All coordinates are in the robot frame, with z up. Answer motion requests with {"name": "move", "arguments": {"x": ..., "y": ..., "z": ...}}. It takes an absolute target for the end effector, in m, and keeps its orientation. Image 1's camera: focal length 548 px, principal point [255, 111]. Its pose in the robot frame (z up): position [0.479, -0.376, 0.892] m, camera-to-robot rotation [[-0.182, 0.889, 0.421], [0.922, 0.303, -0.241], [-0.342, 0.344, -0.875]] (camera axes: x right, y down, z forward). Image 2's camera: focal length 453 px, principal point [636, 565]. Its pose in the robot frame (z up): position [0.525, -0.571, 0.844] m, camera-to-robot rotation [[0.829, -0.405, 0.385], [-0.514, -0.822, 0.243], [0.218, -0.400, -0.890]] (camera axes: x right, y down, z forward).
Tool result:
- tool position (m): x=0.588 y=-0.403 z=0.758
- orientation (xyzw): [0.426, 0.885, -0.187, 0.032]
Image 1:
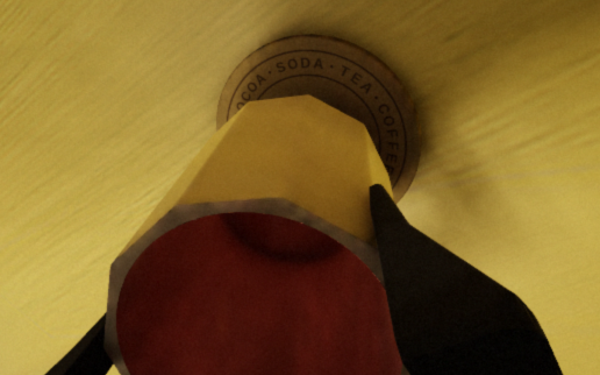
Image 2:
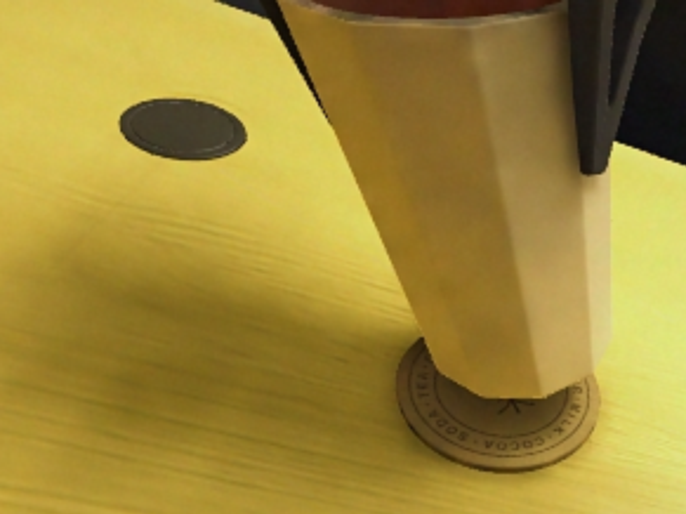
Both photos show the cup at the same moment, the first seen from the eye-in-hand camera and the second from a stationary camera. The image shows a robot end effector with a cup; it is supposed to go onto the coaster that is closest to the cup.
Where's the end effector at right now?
x=0.588 y=-0.403 z=0.758
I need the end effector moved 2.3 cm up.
{"name": "move", "arguments": {"x": 0.588, "y": -0.403, "z": 0.781}}
